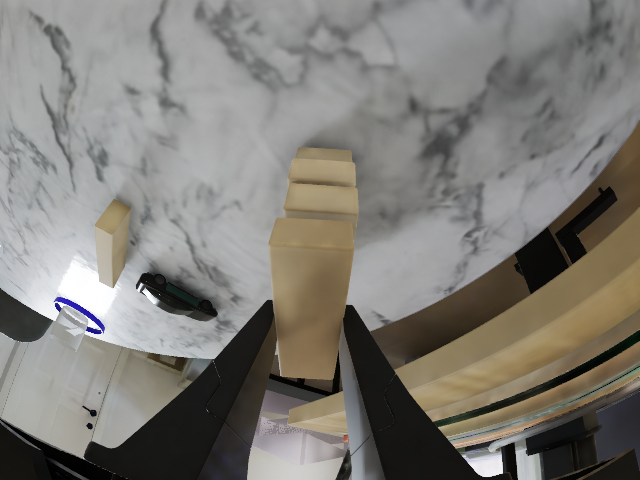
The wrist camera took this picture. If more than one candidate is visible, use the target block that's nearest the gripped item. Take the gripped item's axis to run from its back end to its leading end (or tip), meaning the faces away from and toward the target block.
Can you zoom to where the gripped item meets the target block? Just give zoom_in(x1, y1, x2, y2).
zoom_in(140, 120, 410, 390)
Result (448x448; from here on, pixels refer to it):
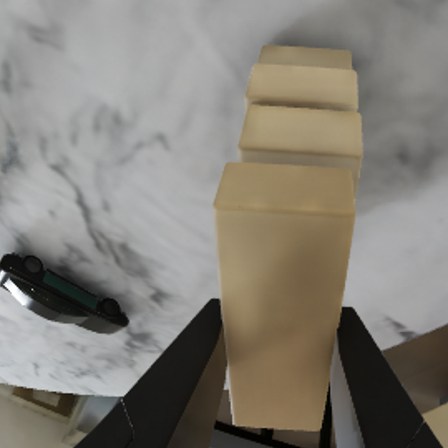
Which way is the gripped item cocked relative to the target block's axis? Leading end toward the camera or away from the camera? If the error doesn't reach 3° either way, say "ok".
Away
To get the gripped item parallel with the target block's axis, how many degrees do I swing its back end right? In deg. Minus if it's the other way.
-1
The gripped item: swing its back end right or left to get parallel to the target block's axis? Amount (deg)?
1° left
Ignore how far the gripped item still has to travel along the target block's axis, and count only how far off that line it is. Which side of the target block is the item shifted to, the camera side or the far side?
The camera side, 2.8 mm.
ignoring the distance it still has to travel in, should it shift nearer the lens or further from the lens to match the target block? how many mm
further from the lens, 2.8 mm
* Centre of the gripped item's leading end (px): (282, 300)
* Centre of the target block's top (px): (294, 263)
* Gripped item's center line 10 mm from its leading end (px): (280, 333)
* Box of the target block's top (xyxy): [234, 146, 365, 335]
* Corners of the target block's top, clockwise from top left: (234, 146), (365, 155), (332, 335), (250, 329)
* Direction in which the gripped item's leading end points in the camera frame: [0.03, -0.58, 0.82]
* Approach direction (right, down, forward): [0.07, -0.72, 0.69]
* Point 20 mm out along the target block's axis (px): (288, 333)
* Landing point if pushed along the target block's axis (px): (287, 255)
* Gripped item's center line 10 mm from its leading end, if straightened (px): (278, 338)
